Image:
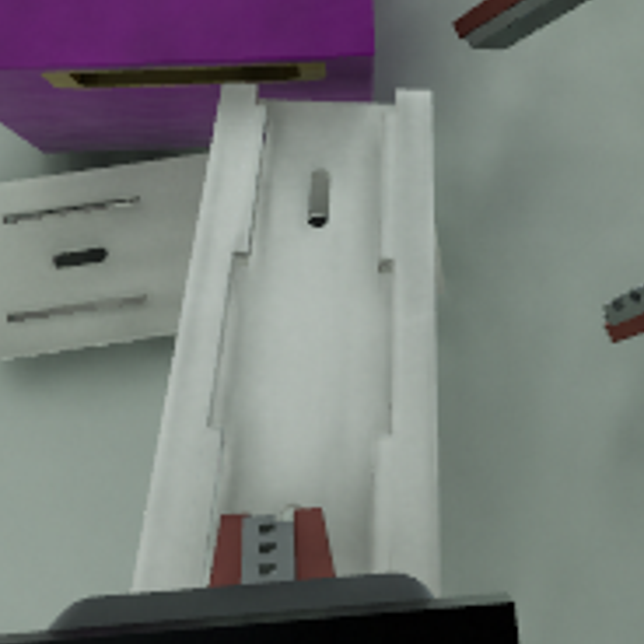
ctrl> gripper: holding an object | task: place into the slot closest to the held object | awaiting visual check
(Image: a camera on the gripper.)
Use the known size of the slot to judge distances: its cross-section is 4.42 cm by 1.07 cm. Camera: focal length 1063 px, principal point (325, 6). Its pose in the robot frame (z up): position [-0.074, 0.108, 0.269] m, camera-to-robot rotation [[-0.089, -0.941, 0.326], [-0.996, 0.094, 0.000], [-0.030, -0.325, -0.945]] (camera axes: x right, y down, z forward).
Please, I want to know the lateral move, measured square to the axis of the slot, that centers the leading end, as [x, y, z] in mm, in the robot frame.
[1.6, 27.2, 1.7]

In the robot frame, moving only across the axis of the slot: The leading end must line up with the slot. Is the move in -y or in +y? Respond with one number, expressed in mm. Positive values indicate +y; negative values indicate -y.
27.2

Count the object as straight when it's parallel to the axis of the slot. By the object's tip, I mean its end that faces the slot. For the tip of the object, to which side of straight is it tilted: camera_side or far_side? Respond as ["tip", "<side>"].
["tip", "far_side"]

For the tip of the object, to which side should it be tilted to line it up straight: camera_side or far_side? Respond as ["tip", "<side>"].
["tip", "camera_side"]

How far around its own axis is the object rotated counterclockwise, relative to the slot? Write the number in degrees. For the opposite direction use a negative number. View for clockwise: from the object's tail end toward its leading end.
-1

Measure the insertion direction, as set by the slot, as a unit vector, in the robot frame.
[1.00, -0.06, 0.00]

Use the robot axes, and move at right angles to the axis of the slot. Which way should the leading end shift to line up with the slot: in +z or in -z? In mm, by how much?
Can't tell exactly from this view: probably between 0.0 mm and 10.0 mm +z. A closer look or another angle would help.

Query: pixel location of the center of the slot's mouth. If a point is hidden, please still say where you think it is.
(186, 76)

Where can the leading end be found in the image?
(326, 97)

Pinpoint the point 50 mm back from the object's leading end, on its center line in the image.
(308, 327)

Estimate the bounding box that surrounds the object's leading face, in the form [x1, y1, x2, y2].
[222, 81, 432, 112]

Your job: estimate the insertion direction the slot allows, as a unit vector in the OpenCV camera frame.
[-0.03, -0.95, 0.33]

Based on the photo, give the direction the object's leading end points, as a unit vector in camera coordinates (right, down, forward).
[0.06, -0.68, 0.73]

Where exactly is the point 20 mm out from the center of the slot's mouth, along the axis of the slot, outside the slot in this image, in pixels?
(185, 178)

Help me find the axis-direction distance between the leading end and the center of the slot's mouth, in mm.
4.7 mm

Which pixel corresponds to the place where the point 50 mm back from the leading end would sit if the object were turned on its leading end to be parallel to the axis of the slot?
(334, 367)

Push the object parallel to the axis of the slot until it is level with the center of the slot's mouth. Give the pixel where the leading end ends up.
(326, 73)
